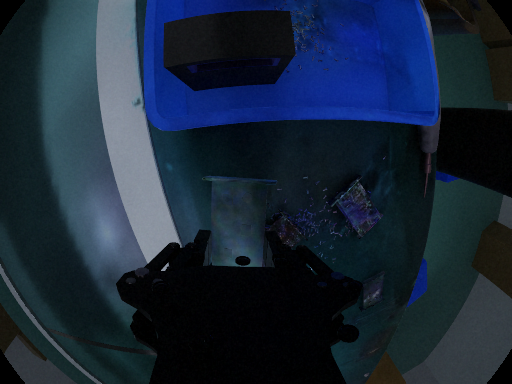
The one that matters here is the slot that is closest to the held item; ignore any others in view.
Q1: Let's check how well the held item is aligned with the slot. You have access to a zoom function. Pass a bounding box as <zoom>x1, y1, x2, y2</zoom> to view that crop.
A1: <zoom>90, 20, 360, 290</zoom>
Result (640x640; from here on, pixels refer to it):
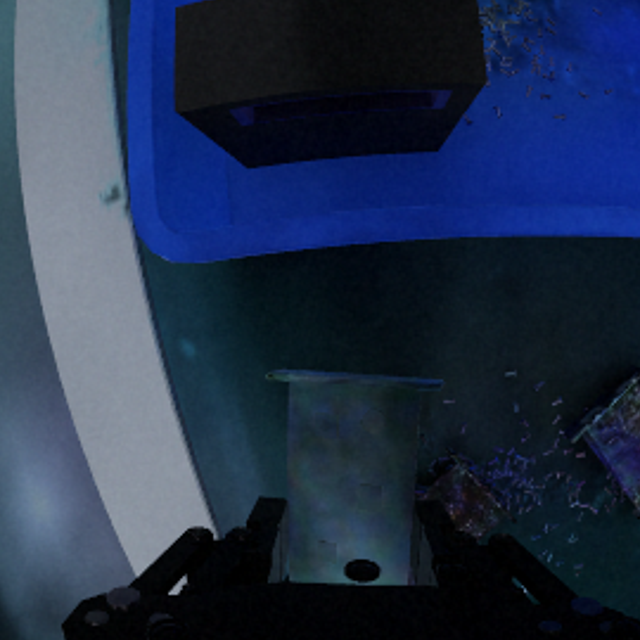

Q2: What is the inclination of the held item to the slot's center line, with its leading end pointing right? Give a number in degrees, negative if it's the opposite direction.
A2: 8

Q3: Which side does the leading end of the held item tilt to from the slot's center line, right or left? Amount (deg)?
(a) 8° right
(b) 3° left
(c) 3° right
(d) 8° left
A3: a

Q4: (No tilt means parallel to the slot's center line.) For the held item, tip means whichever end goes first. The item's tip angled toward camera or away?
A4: away

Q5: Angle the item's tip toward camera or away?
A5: toward

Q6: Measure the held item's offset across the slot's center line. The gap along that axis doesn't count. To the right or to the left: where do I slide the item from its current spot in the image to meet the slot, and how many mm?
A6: To the right, 1.8 mm

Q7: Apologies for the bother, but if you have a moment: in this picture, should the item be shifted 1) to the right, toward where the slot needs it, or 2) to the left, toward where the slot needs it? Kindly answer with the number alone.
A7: 1

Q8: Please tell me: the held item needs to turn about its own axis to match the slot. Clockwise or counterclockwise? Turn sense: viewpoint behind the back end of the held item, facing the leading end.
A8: Clockwise

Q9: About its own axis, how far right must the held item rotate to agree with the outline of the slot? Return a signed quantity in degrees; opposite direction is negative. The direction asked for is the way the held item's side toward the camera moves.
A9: 12

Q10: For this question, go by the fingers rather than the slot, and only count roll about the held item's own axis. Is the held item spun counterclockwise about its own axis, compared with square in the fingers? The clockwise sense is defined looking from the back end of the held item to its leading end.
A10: Yes
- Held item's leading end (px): (355, 375)
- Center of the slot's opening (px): (340, 104)
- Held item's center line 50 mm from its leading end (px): (349, 554)
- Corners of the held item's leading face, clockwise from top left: (265, 372), (281, 369), (444, 379), (442, 383)
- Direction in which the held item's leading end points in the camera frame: [0.05, -0.99, -0.16]
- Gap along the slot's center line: 69.6 mm
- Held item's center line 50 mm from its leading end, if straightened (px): (372, 543)
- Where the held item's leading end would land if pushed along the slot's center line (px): (333, 106)
